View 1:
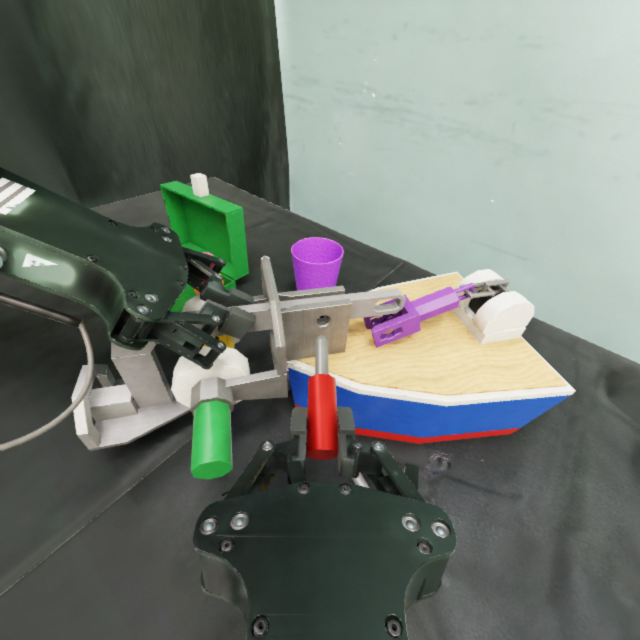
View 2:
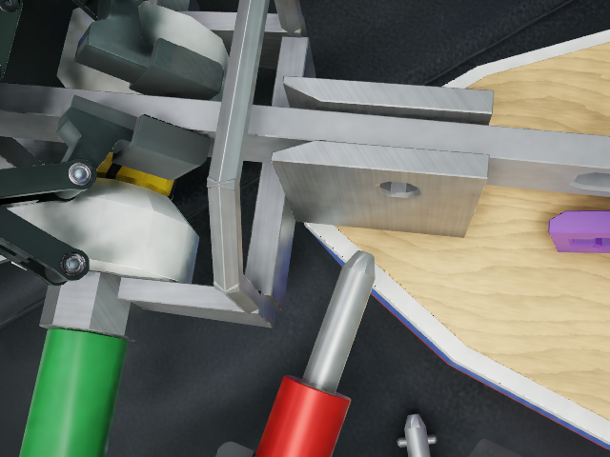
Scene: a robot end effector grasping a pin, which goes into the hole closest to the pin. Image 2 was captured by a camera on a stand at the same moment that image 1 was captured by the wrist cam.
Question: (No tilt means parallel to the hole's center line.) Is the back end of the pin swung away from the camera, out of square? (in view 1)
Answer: Yes

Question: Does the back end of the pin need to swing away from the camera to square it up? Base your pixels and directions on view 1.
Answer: No

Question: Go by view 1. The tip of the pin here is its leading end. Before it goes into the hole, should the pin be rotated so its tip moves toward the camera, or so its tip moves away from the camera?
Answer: It should be rotated so its tip moves away from the camera.

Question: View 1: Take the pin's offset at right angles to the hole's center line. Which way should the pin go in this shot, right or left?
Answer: It should go right.

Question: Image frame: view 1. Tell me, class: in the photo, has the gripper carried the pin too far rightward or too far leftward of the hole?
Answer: It has carried it too far leftward.

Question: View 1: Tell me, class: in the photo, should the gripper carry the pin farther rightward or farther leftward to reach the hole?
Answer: It should carry it farther rightward.

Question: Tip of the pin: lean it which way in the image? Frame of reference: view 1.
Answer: Left

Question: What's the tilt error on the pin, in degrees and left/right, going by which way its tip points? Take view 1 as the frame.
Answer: 14° right

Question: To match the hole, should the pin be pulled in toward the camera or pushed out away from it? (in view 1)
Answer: Pushed out
